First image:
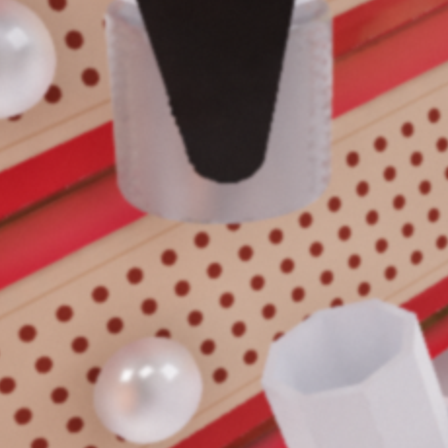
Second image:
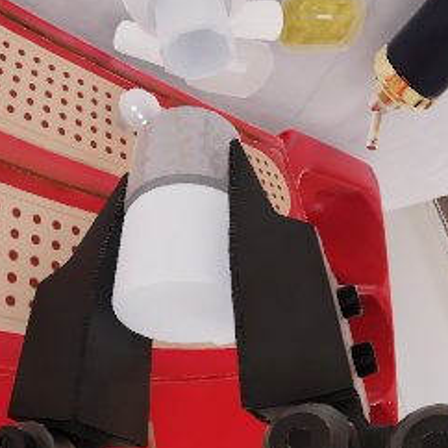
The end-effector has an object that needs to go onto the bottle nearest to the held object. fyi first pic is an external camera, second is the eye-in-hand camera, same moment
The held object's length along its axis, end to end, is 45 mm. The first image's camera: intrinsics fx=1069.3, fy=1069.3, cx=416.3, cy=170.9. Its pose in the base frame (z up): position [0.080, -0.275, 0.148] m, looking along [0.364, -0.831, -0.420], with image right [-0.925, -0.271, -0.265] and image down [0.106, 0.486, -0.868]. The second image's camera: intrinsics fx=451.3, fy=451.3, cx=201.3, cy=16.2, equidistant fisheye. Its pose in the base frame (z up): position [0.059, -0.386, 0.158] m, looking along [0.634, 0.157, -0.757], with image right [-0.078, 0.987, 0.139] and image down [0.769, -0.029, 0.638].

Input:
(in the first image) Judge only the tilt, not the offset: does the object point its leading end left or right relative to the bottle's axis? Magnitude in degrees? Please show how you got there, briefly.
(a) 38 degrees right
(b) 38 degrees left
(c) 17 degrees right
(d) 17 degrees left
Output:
Leading end at [226, 183]
10 mm back along its center line: [223, 104]
If it were straight, that would be at [196, 109]
The difference has a component of 26.6 px right
At about 8.76 px/mm, that's 26.6 / 8.76 = 3.0 mm
Its back end leans asin(3.0 / 10) = 17° that way, so its leading end points left
Final answer: d
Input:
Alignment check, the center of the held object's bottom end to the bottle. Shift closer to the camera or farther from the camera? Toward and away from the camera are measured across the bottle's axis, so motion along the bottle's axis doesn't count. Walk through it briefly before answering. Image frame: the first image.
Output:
The first image: leading end at [226, 183], bottle at [339, 347]
The second image: leading end at [187, 147], bottle at [198, 53]
Let g be the gap along the axis, d the offset away from the first image's camera, and s the offset to the right in the first image
s ≈ -5.6 mm
In the first image it looks 22.9 mm out along the axis: 0.84 g + 0.54 d + 0.01 s = 22.9
In the second image it looks -6.6 mm across the axis (right is positive): -0.93 d - 0.36 s = -6.6
Solving: g = 21.4 mm, d = 9.3 mm
Final answer: Closer
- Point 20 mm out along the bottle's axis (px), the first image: [287, 206]
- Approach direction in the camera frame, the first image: [0.27, 0.87, 0.42]
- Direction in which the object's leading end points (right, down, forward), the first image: [-0.03, 0.93, 0.38]
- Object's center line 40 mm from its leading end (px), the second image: [185, 294]
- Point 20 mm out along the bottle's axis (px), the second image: [210, 116]
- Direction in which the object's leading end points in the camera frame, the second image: [-0.01, -0.41, 0.91]
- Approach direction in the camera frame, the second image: [-0.14, -0.64, 0.76]
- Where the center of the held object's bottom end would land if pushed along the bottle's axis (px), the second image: [178, 80]
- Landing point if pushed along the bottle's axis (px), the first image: [283, 328]
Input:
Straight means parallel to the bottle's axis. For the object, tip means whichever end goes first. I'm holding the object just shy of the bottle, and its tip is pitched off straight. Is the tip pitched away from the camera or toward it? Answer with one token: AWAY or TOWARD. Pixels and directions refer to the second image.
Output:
AWAY
